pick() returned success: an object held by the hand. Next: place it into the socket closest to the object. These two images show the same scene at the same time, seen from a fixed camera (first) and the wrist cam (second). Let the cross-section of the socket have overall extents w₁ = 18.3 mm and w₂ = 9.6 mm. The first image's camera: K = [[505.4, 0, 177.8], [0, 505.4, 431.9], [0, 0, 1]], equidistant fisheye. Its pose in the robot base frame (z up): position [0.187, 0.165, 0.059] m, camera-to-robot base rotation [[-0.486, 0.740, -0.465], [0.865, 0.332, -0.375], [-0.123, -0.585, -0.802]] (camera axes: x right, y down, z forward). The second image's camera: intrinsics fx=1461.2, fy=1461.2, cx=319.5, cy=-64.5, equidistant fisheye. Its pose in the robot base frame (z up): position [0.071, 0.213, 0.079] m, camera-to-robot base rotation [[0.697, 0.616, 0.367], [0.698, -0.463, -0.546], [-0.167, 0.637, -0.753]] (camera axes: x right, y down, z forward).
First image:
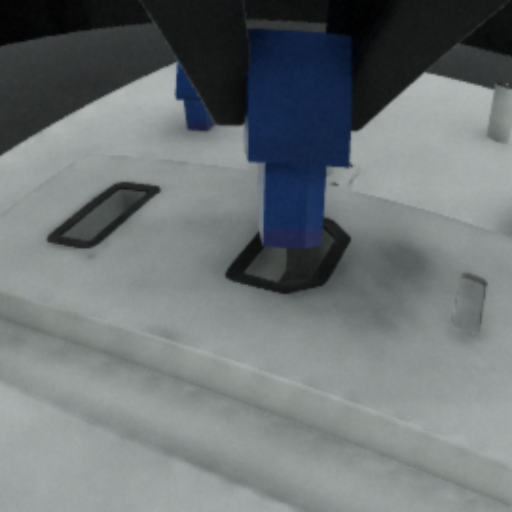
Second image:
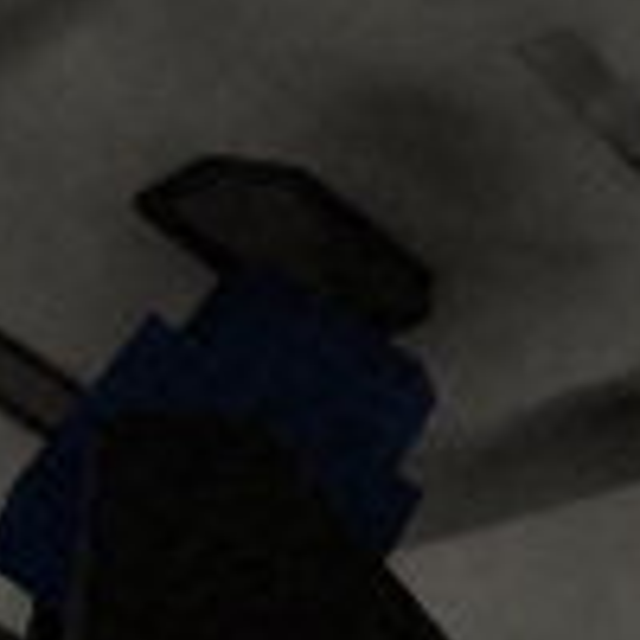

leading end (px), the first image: (287, 232)
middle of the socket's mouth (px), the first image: (295, 248)
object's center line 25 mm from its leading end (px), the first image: (290, 58)
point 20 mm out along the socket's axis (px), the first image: (296, 127)
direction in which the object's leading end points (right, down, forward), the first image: [0.04, 0.81, 0.59]
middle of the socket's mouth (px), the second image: (298, 254)
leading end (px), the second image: (328, 341)
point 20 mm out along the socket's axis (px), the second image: (244, 491)
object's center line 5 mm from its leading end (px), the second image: (297, 387)
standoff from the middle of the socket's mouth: 5.3 mm
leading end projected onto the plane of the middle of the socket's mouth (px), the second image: (339, 283)
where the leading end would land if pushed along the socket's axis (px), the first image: (286, 263)
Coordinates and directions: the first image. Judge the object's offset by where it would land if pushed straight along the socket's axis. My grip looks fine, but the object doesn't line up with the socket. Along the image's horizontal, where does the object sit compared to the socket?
To the left of it.
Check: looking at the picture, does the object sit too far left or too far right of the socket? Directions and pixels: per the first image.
Too far left
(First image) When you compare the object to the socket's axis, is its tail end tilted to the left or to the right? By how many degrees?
right, 1.5°
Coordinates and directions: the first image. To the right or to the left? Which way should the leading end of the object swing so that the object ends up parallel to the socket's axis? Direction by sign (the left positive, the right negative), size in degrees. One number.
-1.5
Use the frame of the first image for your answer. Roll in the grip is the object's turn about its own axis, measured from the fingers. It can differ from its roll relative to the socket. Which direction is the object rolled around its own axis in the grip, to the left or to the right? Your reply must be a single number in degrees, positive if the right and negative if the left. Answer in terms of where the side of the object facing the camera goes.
-2.0
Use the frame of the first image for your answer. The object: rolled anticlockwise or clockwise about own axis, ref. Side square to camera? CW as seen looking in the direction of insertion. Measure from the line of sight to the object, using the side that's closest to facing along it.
anticlockwise
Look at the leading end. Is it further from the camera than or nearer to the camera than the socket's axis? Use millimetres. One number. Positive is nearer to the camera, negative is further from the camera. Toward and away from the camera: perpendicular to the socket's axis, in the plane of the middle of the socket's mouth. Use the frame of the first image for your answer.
4.1
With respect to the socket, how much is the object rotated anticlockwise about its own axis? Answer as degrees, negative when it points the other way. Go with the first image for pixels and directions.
25.0
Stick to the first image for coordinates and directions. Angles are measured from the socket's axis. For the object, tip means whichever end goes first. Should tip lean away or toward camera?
away
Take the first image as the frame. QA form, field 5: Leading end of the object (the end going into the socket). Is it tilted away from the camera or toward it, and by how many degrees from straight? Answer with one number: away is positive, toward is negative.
-18.6°
